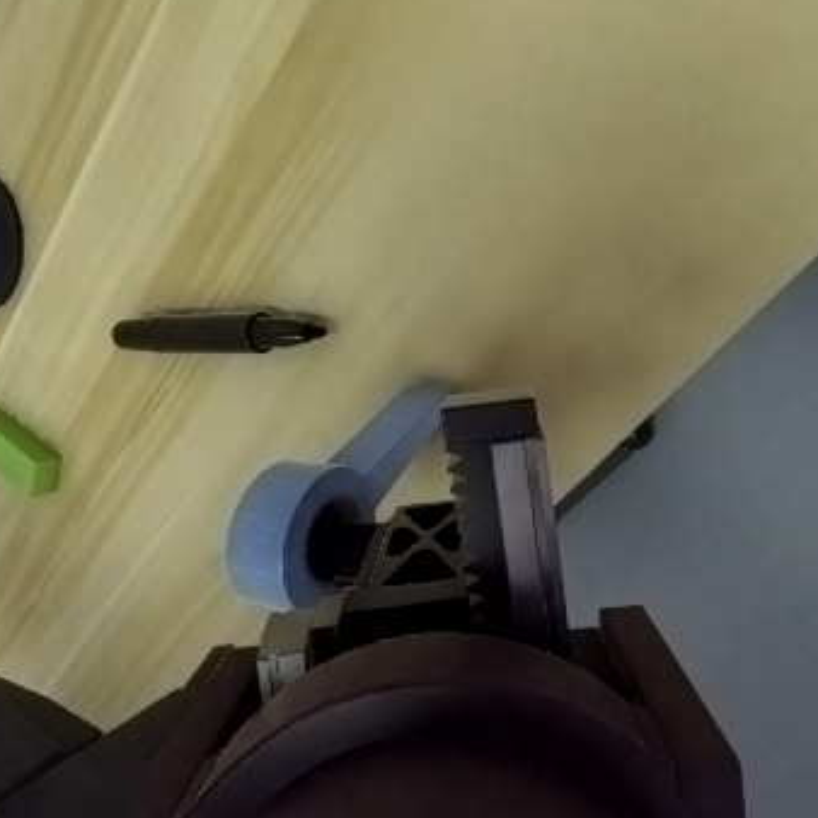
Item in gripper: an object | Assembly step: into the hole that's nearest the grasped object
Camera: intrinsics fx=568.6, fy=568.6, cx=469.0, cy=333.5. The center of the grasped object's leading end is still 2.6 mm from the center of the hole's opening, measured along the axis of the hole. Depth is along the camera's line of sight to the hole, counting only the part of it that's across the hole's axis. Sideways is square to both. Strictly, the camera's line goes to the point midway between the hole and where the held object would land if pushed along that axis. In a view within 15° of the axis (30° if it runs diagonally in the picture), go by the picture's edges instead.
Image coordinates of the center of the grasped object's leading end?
[350, 557]
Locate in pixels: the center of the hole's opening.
[334, 539]
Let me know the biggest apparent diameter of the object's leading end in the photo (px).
74 px
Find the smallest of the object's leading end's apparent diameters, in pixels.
35 px
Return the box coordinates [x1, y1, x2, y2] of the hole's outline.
[306, 498, 358, 582]
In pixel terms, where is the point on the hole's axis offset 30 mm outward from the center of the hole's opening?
[432, 558]
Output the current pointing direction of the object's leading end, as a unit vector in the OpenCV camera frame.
[-0.94, 0.09, 0.33]
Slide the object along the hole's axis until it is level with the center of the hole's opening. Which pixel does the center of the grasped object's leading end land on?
[342, 555]
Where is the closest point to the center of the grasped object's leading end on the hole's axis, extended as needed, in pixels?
[342, 540]
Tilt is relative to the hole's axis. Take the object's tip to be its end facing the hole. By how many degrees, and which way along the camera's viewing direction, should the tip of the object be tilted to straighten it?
4° away from the camera
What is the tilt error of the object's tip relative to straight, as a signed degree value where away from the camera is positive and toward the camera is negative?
-4°
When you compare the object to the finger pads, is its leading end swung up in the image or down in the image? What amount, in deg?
Unclear from this view: somewhere between 9° up and 39° down. I'd look again from closer, or from another side.
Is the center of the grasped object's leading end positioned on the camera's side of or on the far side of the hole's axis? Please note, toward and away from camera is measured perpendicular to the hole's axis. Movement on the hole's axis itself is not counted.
Far side
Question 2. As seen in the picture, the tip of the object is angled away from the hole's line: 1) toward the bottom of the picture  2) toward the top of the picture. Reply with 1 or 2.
1
